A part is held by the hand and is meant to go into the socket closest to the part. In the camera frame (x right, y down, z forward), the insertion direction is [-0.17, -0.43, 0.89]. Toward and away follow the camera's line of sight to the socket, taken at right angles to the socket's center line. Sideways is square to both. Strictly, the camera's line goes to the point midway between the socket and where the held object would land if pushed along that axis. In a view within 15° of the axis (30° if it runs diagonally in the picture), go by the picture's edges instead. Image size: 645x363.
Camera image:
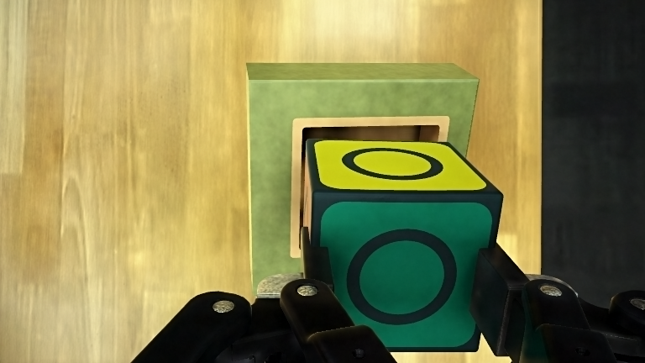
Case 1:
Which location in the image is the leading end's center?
(373, 206)
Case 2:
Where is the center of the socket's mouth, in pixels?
(367, 189)
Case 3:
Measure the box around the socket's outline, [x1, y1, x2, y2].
[298, 124, 440, 250]
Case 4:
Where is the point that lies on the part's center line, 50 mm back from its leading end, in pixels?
(398, 270)
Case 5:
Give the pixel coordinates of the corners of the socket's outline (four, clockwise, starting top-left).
(302, 127), (440, 124), (423, 243), (298, 250)
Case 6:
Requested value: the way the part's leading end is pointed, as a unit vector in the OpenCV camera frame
[-0.06, -0.34, 0.94]
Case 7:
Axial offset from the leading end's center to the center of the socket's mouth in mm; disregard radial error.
19.2 mm
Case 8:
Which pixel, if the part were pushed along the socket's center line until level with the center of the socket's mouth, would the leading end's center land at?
(362, 184)
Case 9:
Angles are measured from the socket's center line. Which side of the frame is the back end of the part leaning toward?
Left
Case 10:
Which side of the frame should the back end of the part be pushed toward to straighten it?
Right
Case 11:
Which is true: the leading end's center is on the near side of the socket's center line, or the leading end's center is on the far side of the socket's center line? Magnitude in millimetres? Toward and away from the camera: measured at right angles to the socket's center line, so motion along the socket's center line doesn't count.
near side, 3.4 mm
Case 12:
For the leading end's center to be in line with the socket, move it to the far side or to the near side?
far side
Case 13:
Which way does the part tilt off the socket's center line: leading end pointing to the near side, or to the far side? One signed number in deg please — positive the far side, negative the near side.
8
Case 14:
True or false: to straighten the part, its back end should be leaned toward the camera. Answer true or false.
false
